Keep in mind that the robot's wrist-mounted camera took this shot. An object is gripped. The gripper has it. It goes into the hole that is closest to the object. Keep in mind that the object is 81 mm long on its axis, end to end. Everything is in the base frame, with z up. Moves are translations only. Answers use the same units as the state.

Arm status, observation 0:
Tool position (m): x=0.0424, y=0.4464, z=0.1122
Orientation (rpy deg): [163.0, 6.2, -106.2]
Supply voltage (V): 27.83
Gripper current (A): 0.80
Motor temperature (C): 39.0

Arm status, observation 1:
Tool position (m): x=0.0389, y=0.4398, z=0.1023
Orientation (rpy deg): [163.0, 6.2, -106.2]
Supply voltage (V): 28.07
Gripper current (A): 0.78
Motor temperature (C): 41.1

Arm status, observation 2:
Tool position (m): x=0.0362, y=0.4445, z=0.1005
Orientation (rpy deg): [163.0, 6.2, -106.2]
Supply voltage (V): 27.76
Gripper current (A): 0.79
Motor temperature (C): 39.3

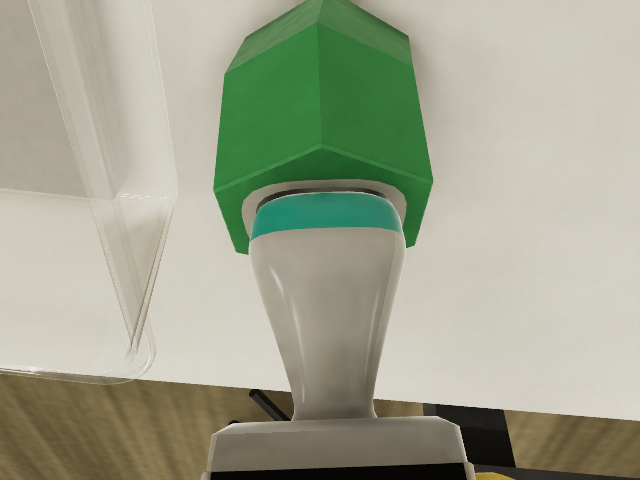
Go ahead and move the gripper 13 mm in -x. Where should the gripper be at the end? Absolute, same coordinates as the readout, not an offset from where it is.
x=0.0232, y=0.4445, z=0.1005
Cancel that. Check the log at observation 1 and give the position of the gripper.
x=0.0389, y=0.4398, z=0.1023
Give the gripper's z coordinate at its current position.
0.1005 m
